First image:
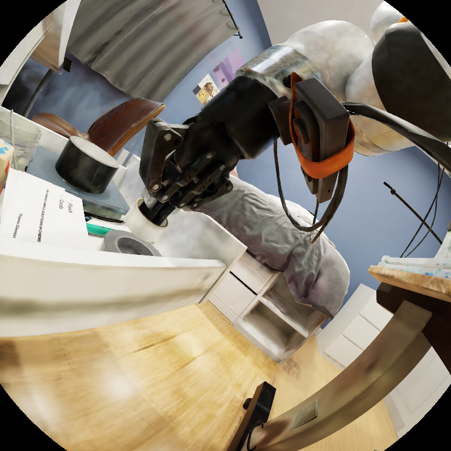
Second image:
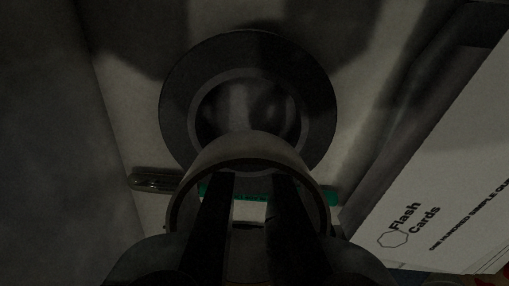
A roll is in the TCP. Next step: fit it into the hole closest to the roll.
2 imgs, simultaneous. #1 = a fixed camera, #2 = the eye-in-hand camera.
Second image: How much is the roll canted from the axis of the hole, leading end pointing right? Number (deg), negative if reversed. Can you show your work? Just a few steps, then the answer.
Leading end at x=249, y=187
20 mm back along its center line: x=249, y=223
If it were straight, that would be at x=248, y=234
The difference has a component of 0.6 px right
At about 3.45 px/mm, that's 0.6 / 3.45 = 0.2 mm
Its back end leans asin(0.2 / 20) = 1° that way, so its leading end points left
Answer: -1
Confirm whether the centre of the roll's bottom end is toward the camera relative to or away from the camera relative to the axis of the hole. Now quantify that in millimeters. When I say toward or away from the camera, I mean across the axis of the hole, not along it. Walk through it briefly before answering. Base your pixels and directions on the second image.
The second image: leading end at x=249, y=187, hole at x=248, y=130
The first image: leading end at x=141, y=226, hole at x=136, y=250
Let g be the gap along the axis, d the offset away from the second image's camera, and s the offset to the right in the second image
s ≈ 0.9 mm
In the second image it looks 21.4 mm out along the axis: 0.46 g + 0.89 d - 0.01 s = 21.4
In the first image it looks 26.2 mm out along the axis: 0.89 g + 0.31 d - 0.34 s = 26.2
Solving: g = 26.1 mm, d = 10.6 mm
Answer: Away, 10.6 mm
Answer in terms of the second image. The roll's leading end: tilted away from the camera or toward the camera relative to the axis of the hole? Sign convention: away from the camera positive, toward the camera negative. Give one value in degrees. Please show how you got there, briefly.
Leading end at x=249, y=187
20 mm back along its center line: x=249, y=223
If it were straight, that would be at x=248, y=234
The difference has a component of 9.9 px toward the camera
At about 2.24 px/mm, that's 9.9 / 2.24 = 4.4 mm
Its back end leans asin(4.4 / 20) = 13° that way, so its leading end points away from the camera
Answer: 13
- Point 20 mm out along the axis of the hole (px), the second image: x=247, y=154
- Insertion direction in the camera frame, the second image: [-0.01, -0.51, 0.86]
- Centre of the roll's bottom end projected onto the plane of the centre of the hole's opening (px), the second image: x=249, y=150
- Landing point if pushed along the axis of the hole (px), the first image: x=131, y=244
